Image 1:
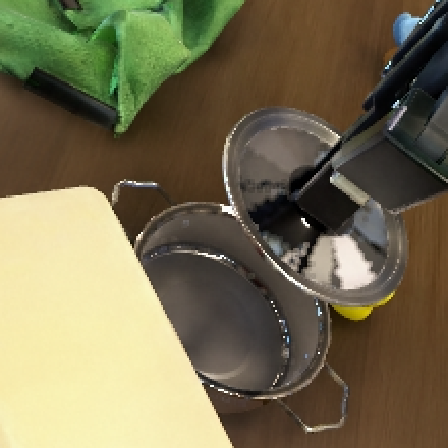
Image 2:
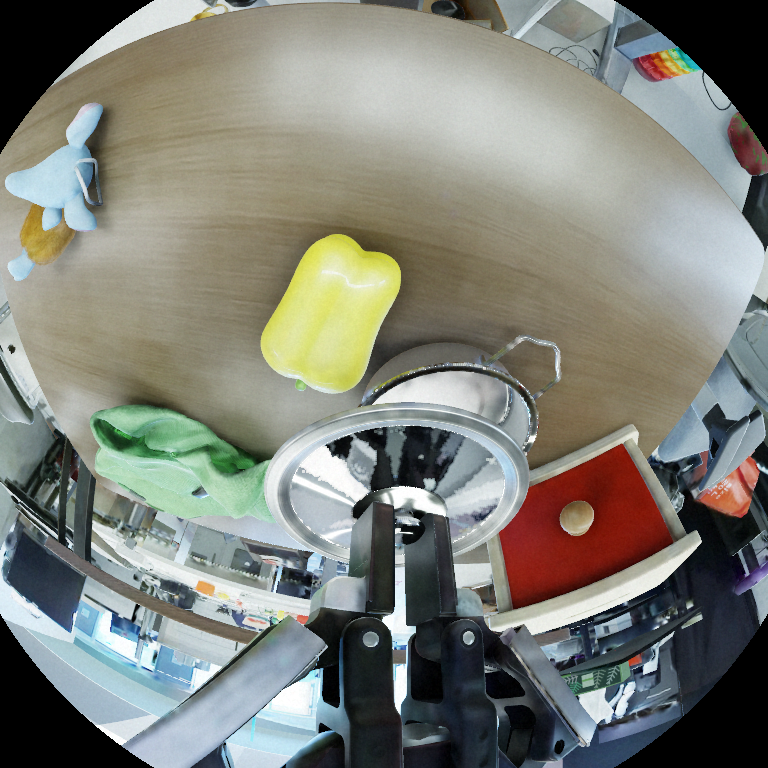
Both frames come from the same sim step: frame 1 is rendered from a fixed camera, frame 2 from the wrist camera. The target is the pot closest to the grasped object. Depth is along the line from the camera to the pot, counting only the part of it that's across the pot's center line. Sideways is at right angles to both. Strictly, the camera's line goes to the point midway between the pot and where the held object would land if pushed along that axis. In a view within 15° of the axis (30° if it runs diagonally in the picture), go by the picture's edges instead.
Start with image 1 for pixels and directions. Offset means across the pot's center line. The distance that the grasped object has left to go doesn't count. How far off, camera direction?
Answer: 29.2 mm too far from the camera.

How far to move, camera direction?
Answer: 29.2 mm toward the camera.

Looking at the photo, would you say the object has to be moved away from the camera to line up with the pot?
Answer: No

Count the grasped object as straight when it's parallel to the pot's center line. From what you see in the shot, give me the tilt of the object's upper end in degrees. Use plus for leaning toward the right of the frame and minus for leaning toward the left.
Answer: 6°
